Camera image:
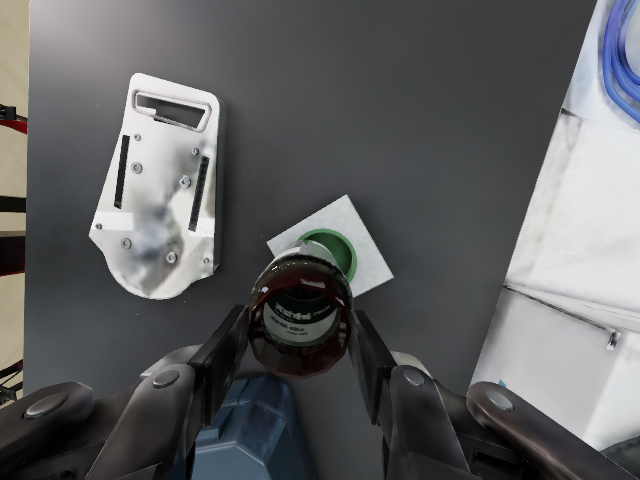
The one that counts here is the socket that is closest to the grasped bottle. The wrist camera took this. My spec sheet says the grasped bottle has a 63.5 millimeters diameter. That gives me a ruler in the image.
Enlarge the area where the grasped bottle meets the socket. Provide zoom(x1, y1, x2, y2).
zoom(190, 180, 390, 380)
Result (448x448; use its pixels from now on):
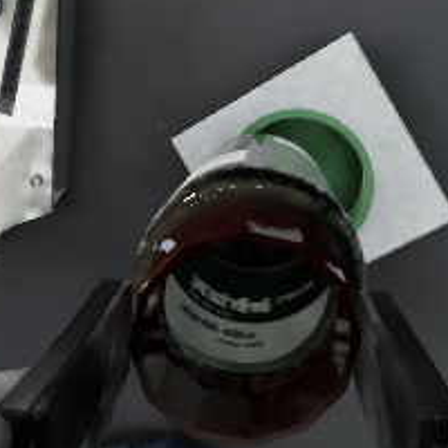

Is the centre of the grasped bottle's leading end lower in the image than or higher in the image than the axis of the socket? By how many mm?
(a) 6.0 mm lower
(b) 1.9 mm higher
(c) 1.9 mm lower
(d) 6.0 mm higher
a

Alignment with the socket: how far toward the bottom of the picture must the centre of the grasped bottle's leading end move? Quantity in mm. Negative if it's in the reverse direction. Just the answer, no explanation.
-6.0

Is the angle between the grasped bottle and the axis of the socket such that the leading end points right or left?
Left

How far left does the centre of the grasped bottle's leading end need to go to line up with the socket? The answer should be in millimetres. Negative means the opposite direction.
-17.7

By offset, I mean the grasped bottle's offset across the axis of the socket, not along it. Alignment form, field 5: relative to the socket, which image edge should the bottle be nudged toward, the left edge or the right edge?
Right edge
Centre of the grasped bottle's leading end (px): [259, 198]
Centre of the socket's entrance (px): [297, 184]
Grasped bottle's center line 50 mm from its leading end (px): [255, 235]
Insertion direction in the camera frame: [0.12, -0.09, 0.99]
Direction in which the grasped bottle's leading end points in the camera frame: [-0.05, -0.12, 0.99]
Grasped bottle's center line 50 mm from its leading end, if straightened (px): [232, 232]
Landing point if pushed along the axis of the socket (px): [261, 195]
